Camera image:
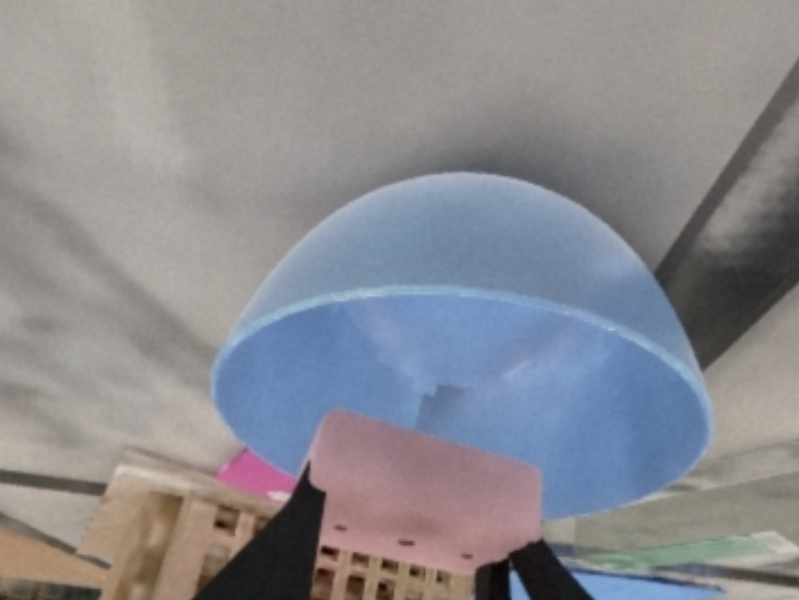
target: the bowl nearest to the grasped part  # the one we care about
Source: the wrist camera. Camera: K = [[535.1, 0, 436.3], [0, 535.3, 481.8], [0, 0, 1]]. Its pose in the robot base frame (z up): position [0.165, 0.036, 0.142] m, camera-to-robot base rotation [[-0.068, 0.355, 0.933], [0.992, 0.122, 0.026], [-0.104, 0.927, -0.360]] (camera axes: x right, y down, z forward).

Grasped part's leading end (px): (416, 465)
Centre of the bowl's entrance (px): (453, 450)
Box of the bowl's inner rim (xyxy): [217, 294, 706, 520]
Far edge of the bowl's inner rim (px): (441, 517)
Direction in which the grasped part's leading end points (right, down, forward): [0.10, -0.90, 0.42]
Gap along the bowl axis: 0.0097 m
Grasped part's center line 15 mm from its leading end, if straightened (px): (410, 512)
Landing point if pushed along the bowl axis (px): (419, 436)
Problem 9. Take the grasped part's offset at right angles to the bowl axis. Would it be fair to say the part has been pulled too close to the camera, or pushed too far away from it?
pulled
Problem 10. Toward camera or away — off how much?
7.5 mm toward the camera.
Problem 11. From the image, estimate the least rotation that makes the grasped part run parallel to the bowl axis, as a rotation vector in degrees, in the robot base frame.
[0, 4, 0]
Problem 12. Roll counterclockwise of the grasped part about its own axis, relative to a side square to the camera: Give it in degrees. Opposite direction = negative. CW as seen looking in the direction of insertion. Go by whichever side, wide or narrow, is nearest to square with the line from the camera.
-17
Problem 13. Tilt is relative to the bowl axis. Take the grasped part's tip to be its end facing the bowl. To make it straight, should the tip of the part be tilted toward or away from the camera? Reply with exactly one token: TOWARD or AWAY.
TOWARD
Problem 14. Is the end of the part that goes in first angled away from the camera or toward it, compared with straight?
away
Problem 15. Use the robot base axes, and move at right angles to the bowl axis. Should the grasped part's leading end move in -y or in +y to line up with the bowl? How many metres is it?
0.0113 m +y
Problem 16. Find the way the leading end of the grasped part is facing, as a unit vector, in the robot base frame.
[0.06, 0.00, -1.00]
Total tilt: 4°
